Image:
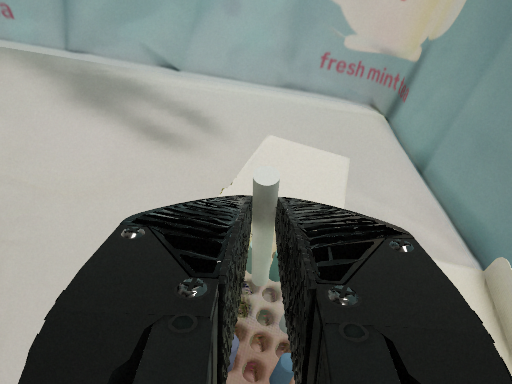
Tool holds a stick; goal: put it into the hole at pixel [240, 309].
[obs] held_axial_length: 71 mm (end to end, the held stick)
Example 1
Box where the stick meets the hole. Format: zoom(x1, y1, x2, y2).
zoom(190, 200, 320, 330)
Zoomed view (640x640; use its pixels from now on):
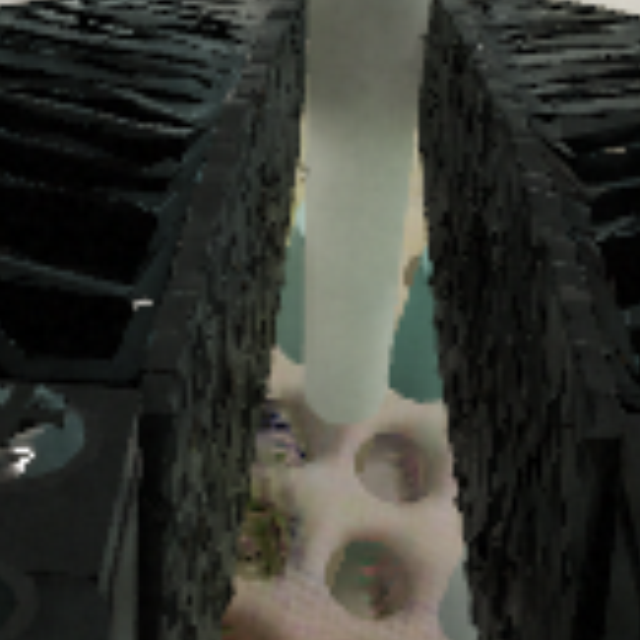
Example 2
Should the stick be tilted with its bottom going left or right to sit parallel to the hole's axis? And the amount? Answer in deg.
left, 7°
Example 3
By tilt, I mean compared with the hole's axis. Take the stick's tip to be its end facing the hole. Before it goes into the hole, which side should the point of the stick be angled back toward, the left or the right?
It should be angled back toward the left.
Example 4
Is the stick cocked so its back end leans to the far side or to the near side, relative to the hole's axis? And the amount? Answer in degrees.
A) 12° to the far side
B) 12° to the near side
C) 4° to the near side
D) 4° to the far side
B
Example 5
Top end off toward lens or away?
toward
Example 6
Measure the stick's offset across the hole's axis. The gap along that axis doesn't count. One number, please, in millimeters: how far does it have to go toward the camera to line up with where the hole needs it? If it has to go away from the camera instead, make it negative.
+4.4 mm
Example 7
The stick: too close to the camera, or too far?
Too far
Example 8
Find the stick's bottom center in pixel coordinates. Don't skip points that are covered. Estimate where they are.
(344, 388)
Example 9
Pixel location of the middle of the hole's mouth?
(249, 540)
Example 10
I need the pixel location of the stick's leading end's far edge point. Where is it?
(354, 351)
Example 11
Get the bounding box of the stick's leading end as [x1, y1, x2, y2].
[302, 350, 385, 427]
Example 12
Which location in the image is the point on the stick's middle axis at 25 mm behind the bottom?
(353, 251)
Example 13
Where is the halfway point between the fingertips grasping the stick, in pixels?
(364, 46)
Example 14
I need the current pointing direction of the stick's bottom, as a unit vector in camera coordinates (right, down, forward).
[-0.02, 0.65, 0.76]
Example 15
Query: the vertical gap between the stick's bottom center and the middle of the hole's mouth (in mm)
22.0 mm
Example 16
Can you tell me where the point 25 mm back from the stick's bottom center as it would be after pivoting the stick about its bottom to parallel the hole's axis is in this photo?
(401, 212)
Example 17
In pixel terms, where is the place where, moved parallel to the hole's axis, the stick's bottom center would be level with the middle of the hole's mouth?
(302, 517)
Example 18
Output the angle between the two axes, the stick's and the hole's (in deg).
14°
